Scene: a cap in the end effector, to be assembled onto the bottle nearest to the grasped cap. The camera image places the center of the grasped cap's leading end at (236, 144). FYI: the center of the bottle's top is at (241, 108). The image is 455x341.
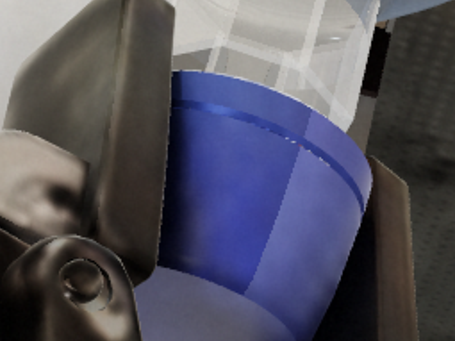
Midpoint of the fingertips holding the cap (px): (214, 125)
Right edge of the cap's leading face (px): (370, 187)
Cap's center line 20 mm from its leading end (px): (184, 305)
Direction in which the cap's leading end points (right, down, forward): [0.28, -0.81, 0.52]
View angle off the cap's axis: 62°
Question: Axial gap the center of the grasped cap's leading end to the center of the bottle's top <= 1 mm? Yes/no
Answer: No
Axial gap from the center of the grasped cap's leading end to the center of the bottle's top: 4.8 mm
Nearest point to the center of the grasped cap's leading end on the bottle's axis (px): (231, 143)
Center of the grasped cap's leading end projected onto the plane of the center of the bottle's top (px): (246, 110)
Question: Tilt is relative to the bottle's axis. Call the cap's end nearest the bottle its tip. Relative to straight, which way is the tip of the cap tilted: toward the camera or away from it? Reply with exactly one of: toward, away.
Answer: toward
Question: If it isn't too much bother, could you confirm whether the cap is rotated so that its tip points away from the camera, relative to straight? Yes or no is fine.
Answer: No
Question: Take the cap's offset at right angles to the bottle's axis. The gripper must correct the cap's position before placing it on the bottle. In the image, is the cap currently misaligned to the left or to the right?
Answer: To the right
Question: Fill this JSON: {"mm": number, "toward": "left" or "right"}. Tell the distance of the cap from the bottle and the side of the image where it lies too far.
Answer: {"mm": 0.6, "toward": "right"}
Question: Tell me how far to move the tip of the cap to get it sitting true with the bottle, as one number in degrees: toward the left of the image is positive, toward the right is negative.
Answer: 2°
